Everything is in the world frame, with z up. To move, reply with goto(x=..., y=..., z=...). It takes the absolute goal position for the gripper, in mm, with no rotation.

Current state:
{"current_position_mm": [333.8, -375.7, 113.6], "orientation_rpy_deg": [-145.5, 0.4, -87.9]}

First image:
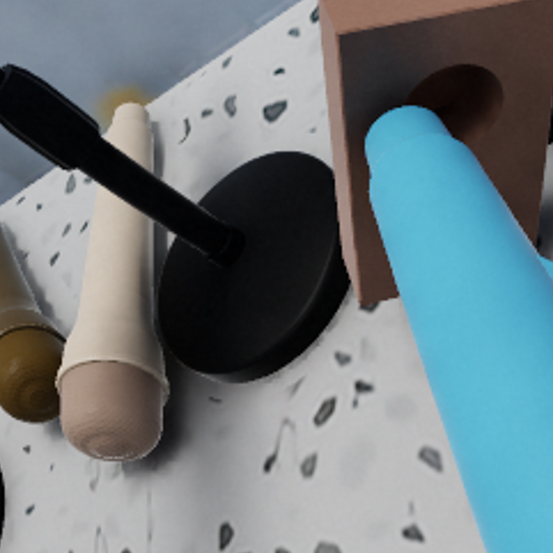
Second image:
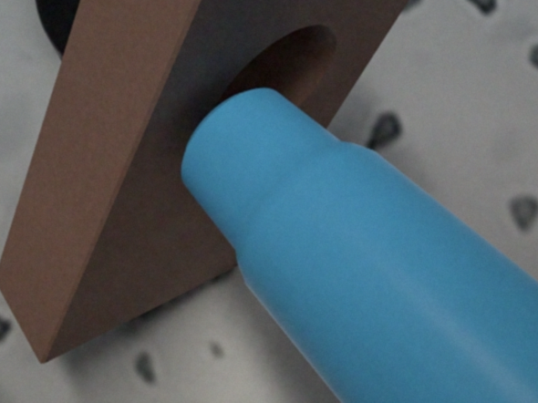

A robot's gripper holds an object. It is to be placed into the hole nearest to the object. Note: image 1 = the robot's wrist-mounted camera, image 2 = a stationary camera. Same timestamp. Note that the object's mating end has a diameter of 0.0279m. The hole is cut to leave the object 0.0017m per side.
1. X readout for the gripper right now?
333.8
